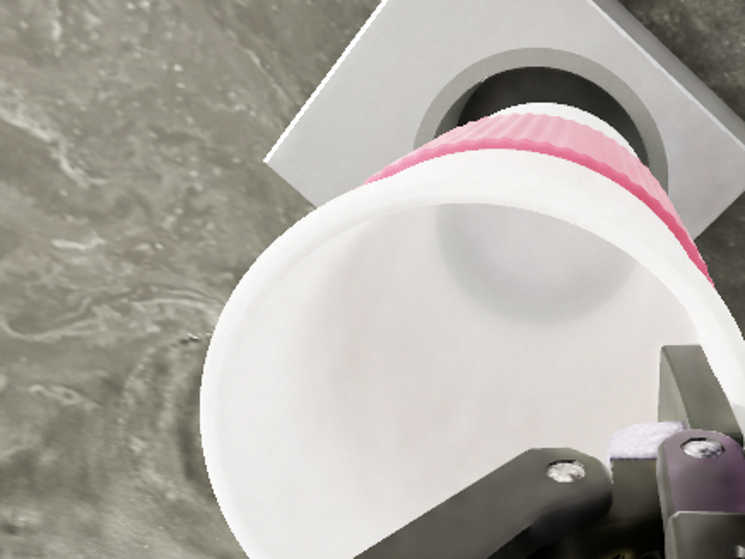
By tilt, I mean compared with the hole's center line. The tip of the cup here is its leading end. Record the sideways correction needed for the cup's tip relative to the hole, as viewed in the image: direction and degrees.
Right, 4.9°

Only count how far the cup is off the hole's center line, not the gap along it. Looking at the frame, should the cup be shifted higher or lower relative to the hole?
Higher

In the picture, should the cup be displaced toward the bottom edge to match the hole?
No

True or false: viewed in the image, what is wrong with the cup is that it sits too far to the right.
True

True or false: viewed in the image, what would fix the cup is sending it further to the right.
False

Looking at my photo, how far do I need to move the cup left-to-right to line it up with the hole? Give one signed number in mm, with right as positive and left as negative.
-4 mm
